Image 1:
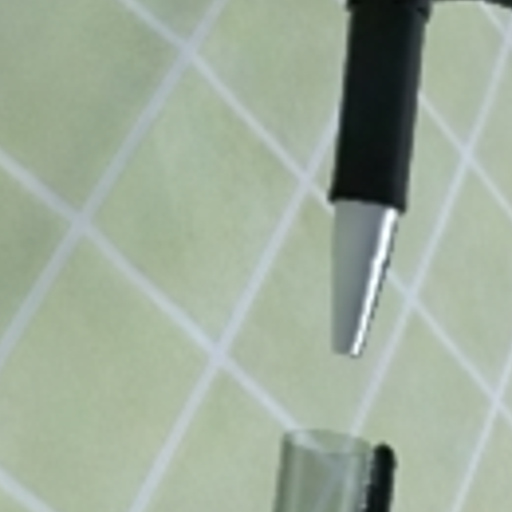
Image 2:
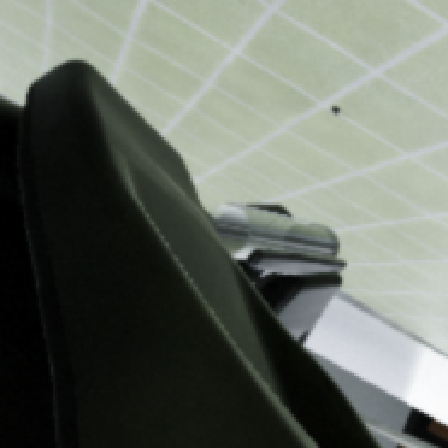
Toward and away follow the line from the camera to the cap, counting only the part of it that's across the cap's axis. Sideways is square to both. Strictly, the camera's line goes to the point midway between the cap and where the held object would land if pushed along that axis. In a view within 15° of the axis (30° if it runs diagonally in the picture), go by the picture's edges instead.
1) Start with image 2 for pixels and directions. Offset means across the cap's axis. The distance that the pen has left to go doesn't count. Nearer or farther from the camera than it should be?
nearer

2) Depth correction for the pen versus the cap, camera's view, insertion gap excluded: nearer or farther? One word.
farther

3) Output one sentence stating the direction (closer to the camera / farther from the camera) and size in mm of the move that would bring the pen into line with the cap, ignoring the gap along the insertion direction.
Move it 2 mm farther from the camera.

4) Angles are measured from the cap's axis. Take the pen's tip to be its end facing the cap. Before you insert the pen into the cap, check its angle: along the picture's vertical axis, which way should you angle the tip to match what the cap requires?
Up

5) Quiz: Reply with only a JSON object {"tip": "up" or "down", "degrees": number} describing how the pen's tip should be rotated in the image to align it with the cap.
{"tip": "up", "degrees": 3.6}

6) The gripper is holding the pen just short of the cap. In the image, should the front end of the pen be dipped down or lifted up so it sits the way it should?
up

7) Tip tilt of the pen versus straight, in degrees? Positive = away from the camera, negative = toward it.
+10.2°

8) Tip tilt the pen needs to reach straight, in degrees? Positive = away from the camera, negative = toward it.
-10.2°

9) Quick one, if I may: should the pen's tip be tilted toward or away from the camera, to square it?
Toward
